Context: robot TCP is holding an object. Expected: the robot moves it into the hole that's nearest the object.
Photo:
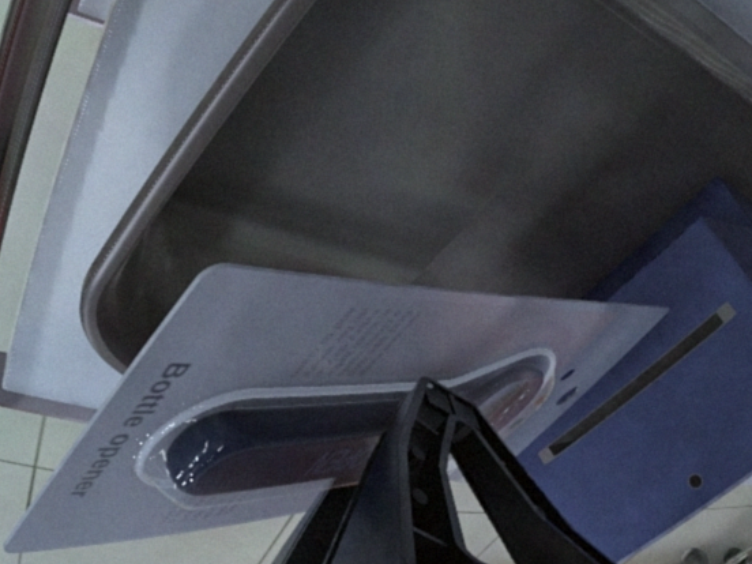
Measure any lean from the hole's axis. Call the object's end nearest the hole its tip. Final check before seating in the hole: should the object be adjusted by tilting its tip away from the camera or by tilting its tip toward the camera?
It should be adjusted by tilting its tip 4° toward the camera.
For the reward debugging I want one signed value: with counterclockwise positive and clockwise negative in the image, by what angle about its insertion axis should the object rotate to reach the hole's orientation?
-5°
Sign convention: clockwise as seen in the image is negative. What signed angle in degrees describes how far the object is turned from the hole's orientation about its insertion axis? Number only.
5
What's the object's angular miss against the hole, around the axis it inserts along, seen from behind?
5 degrees counterclockwise
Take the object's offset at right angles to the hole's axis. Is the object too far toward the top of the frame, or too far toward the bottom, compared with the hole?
Too far toward the top
